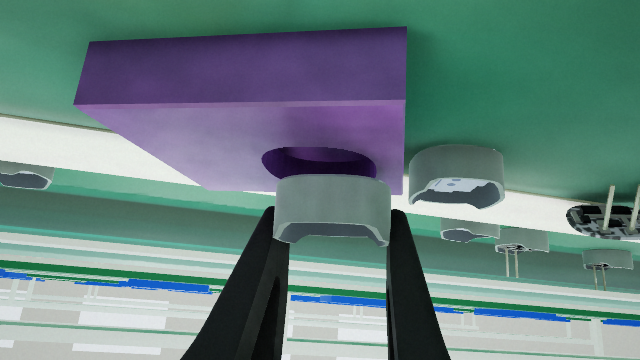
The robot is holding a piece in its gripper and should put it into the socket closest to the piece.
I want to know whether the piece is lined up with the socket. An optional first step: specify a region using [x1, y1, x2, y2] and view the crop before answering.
[230, 20, 500, 290]
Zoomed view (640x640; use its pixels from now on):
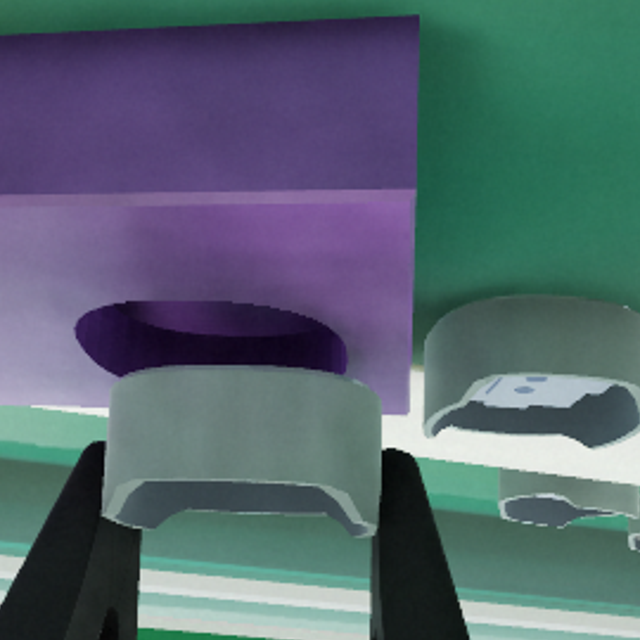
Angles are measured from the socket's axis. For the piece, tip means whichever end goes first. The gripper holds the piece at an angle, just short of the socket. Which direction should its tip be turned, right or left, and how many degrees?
Right, 2 degrees
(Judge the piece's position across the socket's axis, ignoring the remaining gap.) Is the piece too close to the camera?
Yes.
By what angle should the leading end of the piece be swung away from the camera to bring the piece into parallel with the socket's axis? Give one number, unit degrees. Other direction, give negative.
+4
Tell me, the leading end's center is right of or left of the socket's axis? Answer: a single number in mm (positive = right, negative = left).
+4
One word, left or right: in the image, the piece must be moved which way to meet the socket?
left
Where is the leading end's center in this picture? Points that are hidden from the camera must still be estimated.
(248, 399)
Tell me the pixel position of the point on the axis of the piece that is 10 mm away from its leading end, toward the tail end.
(244, 504)
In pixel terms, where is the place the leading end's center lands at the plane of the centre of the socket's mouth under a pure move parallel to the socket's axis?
(251, 351)
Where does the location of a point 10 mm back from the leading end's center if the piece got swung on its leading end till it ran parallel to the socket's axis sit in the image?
(241, 503)
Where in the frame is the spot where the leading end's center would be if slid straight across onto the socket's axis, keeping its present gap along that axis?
(209, 402)
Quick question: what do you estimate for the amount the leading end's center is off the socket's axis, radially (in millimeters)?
4
